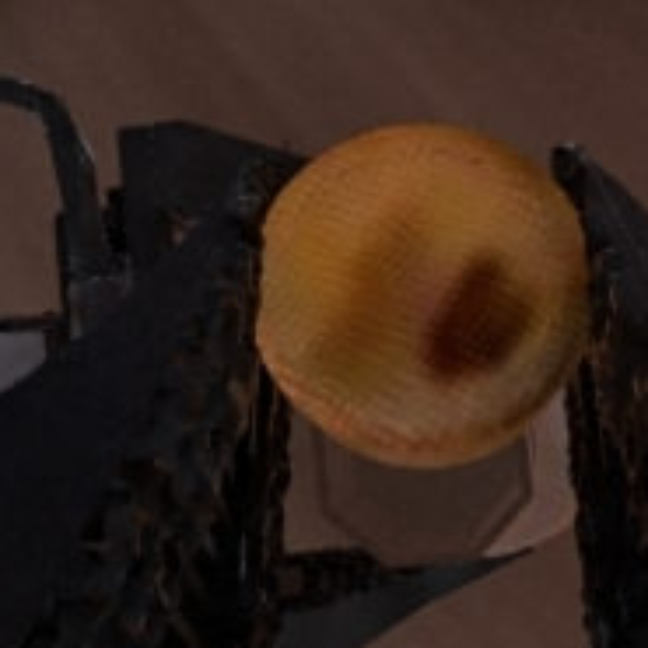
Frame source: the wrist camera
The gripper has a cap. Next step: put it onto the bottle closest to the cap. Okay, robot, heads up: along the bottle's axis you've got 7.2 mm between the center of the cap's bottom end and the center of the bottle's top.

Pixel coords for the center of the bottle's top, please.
(420,466)
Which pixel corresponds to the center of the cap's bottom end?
(425,324)
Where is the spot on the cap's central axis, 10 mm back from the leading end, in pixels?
(423,302)
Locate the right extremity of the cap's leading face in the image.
(574,323)
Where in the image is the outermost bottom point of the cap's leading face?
(425,468)
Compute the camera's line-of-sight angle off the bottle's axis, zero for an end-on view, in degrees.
12
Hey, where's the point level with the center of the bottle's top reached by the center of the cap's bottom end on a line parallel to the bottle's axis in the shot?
(433,323)
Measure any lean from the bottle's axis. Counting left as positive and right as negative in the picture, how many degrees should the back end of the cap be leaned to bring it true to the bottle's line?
6°
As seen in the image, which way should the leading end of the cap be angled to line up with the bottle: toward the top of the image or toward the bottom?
top
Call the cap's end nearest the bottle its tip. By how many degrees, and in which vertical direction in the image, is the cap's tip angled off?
14° down
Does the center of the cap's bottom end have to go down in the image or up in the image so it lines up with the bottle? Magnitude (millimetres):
17.2 mm down
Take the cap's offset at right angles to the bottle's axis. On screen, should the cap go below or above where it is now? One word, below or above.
below
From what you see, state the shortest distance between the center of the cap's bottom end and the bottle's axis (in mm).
17.3
